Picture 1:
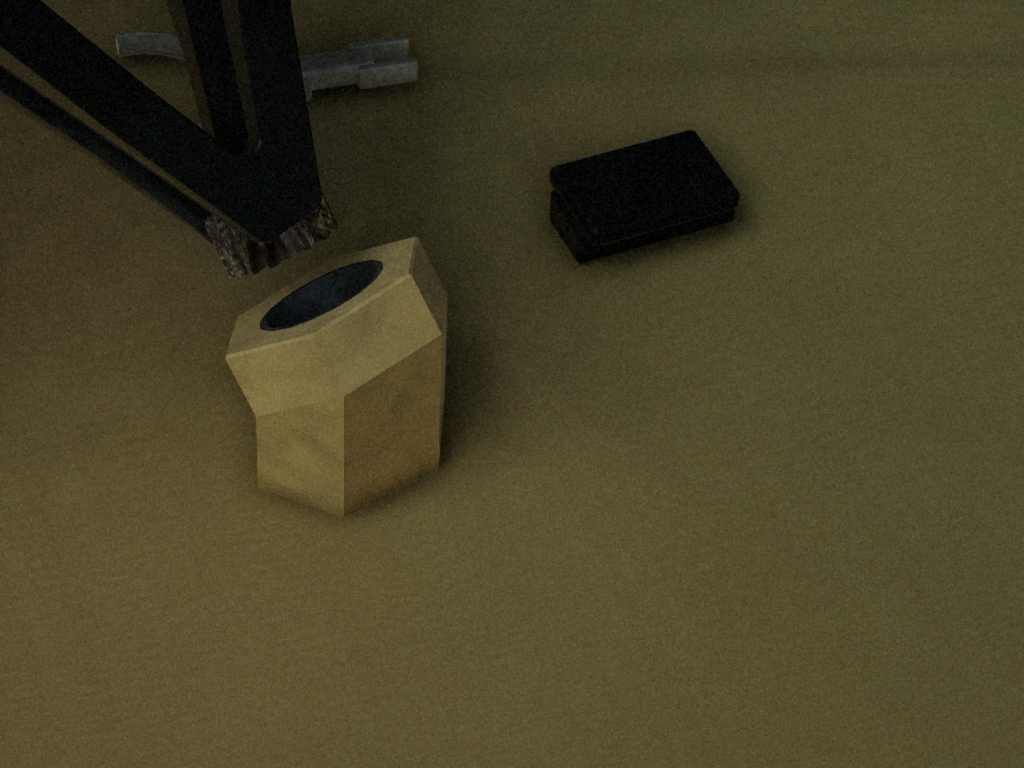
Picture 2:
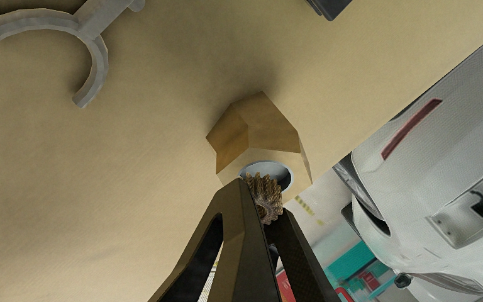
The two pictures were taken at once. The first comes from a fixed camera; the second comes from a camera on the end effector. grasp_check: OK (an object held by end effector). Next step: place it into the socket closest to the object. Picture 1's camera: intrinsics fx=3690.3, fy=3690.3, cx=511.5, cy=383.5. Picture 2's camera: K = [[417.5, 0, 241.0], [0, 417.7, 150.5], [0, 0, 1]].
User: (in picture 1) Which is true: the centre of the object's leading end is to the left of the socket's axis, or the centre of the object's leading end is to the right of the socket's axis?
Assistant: Left
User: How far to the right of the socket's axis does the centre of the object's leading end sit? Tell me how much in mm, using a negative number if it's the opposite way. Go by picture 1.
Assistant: -2
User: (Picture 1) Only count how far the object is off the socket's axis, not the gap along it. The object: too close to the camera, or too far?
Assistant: Too far
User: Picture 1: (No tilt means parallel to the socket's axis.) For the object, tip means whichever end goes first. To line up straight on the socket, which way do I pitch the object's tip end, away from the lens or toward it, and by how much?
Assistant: Away from the lens, 5°
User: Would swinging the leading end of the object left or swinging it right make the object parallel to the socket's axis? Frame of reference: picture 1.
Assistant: Right
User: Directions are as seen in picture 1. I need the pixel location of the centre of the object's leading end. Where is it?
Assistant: [283, 251]
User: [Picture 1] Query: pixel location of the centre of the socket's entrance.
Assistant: [321, 295]
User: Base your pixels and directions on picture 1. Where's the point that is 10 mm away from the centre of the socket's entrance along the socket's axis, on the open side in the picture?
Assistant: [295, 245]
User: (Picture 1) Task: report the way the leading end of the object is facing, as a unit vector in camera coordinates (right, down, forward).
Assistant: [0.42, 0.88, 0.22]
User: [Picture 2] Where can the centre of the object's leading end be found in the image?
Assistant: [254, 191]
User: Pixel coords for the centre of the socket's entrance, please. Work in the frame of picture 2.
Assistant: [265, 179]
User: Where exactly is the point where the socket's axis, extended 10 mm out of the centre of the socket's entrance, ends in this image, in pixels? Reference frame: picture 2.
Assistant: [266, 198]
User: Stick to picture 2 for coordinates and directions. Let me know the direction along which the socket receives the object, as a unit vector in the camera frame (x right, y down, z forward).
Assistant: [-0.01, -0.71, 0.71]
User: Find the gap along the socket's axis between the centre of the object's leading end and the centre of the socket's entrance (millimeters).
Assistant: 9
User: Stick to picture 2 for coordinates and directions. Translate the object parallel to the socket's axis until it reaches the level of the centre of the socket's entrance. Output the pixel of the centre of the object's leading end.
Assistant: [253, 174]
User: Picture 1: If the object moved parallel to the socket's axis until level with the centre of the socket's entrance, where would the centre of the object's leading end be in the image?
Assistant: [306, 294]
